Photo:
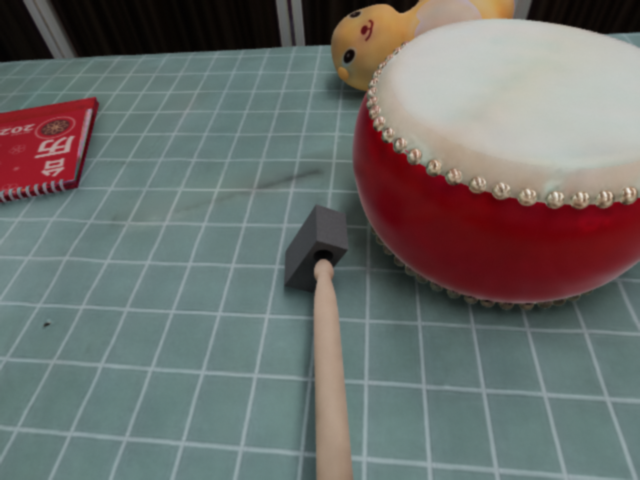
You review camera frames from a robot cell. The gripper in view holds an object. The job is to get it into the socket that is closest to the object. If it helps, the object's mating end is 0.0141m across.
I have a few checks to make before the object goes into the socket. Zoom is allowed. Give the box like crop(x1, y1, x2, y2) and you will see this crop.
crop(270, 250, 370, 350)
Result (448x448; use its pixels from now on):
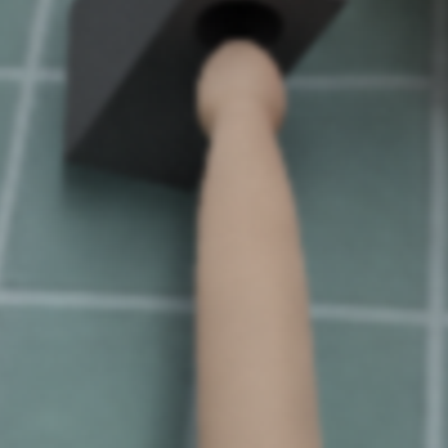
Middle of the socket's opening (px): x=238, y=27
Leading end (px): x=238, y=56
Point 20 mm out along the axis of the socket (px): x=241, y=127
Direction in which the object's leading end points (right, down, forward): [-0.03, -0.55, 0.83]
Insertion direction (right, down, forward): [-0.02, -0.76, 0.65]
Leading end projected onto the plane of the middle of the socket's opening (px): x=238, y=45
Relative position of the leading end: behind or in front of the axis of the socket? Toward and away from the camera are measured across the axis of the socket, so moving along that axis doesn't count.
Behind
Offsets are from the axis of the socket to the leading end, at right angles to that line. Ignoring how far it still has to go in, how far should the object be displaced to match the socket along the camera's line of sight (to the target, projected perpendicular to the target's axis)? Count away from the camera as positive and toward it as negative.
-4.9 mm
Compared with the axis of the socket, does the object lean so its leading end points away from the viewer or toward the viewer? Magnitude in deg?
Away, 16°
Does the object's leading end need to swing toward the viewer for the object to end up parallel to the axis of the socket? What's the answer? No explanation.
Yes
